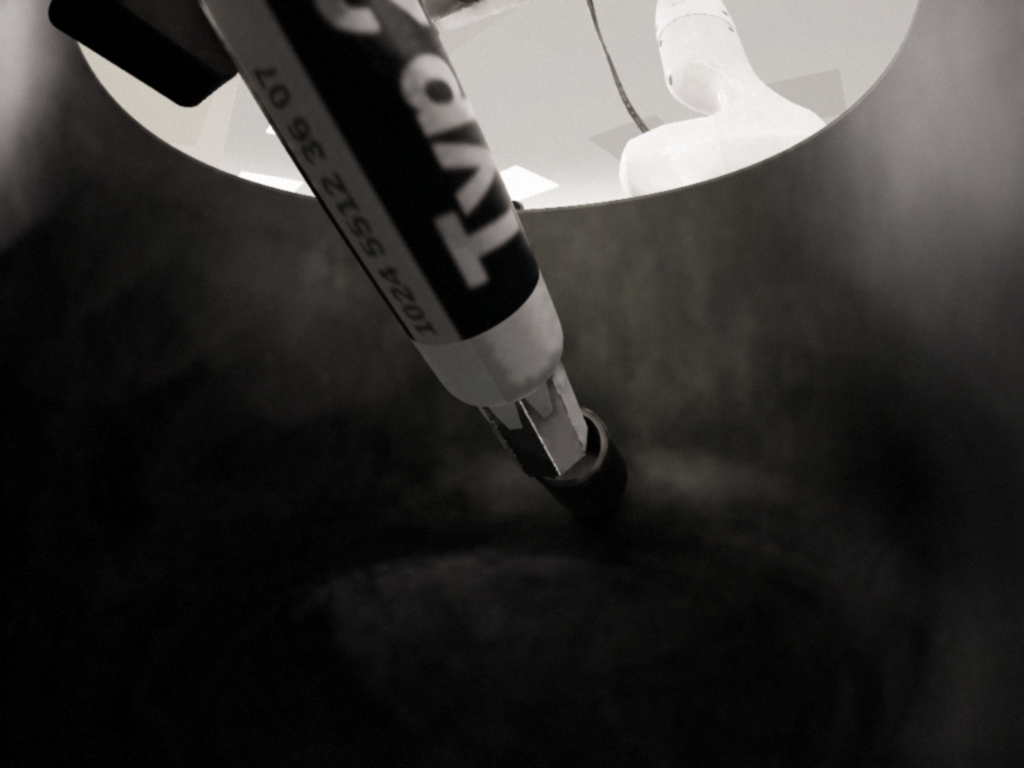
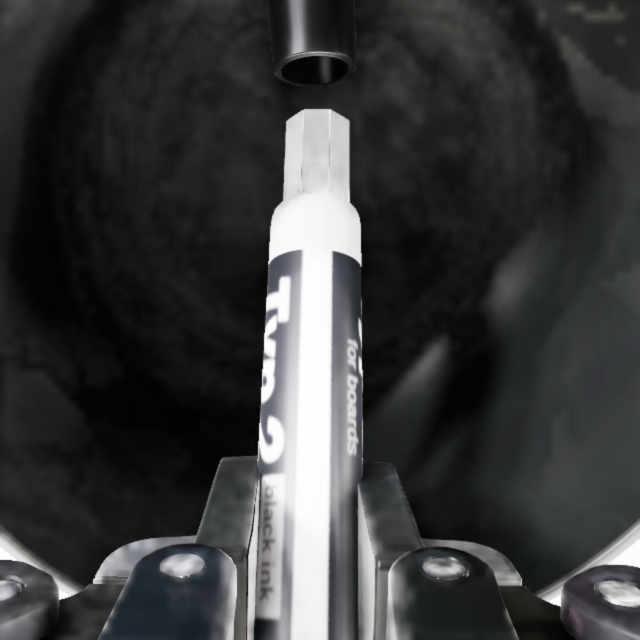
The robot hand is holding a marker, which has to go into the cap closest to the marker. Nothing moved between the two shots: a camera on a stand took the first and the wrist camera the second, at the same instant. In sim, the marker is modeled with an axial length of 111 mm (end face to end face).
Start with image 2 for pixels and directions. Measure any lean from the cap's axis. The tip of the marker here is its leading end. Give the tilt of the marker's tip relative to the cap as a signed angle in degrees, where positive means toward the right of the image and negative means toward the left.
+4°
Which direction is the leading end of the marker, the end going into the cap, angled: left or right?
right
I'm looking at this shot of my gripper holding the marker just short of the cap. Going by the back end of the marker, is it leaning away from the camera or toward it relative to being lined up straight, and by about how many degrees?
Toward the camera, 16°
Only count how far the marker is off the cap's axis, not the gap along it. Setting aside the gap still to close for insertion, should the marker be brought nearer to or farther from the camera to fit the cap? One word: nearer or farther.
nearer
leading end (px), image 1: (549, 443)
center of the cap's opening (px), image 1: (565, 445)
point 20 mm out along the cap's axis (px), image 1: (533, 402)
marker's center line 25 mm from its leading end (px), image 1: (487, 327)
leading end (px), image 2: (318, 128)
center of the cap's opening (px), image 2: (314, 70)
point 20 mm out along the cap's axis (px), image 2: (320, 171)
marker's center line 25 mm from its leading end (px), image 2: (315, 242)
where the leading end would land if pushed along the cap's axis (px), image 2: (315, 77)
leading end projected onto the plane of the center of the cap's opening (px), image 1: (564, 461)
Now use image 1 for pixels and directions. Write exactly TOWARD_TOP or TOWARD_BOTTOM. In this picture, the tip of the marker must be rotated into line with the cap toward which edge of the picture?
TOWARD_TOP
